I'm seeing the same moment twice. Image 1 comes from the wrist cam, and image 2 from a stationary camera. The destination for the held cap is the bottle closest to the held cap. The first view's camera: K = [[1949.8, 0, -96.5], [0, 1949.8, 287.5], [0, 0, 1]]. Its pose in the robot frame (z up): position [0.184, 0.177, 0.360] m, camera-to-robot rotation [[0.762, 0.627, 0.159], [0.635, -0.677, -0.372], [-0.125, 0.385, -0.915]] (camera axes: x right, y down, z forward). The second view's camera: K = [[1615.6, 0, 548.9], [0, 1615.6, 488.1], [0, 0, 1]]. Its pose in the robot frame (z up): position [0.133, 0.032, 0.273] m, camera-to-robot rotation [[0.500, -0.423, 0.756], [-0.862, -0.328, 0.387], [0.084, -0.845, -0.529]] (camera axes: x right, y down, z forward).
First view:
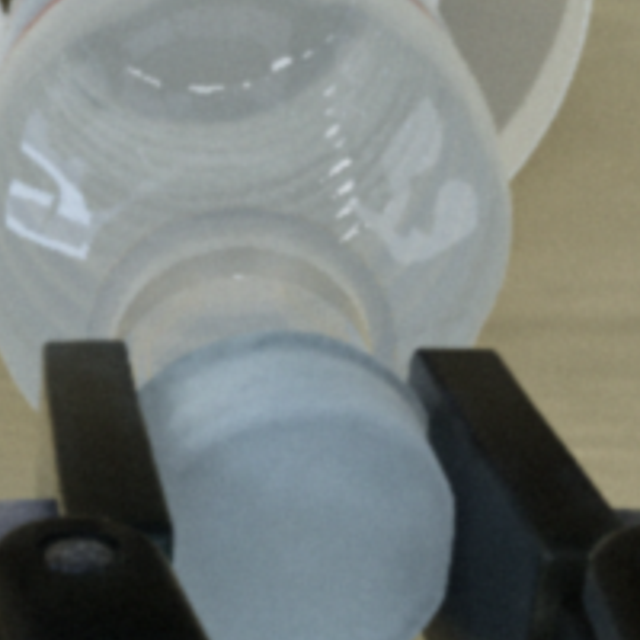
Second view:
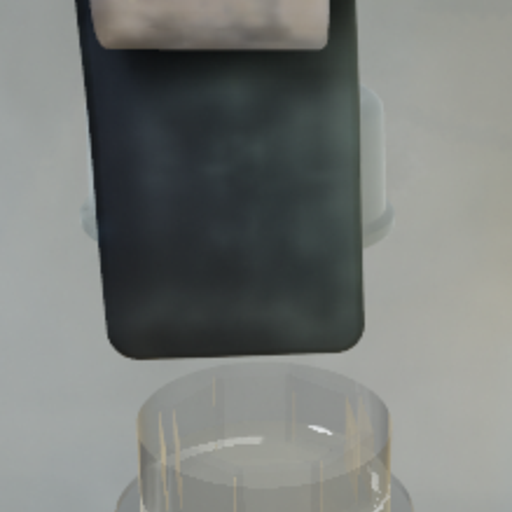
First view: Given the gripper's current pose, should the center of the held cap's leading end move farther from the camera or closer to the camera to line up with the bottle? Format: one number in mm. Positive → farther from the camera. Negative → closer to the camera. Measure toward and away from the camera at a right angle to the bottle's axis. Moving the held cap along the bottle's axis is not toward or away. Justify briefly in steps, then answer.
The first view: leading end at (267, 485), bottle at (242, 400)
The second view: leading end at (240, 221), bottle at (265, 418)
Let g be the gap along the axis, d the offset away from the first view's camera, and s the offset to the right in the first view
s ≈ 1.5 mm
In the first view it looks 7.3 mm out along the axis: 0.44 g + 0.9 d - 0.01 s = 7.3
In the second view it looks 18.4 mm out along the axis: 0.87 g + 0.08 d + 0.49 s = 18.4
Solving: g = 20.5 mm, d = -1.9 mm
Answer: +1.9
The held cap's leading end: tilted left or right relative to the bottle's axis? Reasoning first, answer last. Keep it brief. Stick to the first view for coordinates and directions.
Leading end at (267, 485)
10 mm back along its center line: (288, 544)
If it were straight, that would be at (272, 545)
The difference has a component of 15.9 px right
At about 12.74 px/mm, that's 15.9 / 12.74 = 1.2 mm
Its rear end leans asin(1.2 / 10) = 7° that way, so its leading end points left
Answer: Left
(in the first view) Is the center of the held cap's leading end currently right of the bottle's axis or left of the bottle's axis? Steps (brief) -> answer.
Leading end at (267, 485), bottle at (242, 400)
Gap along the axis ≈ 20.6 mm
Pushed straight on, it lands at (257, 380)
Its miss has a component of 16.2 px right
Scale that way ≈ 10.75 px/mm
Offset = 16.2 / 10.75 = 1.5 mm
Answer: Right
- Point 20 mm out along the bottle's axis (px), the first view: (250, 503)
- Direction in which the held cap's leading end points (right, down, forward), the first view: [0.00, -0.38, 0.93]
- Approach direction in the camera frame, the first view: [0.13, -0.38, 0.91]
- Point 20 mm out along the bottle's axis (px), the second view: (264, 232)
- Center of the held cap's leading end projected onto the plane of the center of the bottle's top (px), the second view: (243, 412)
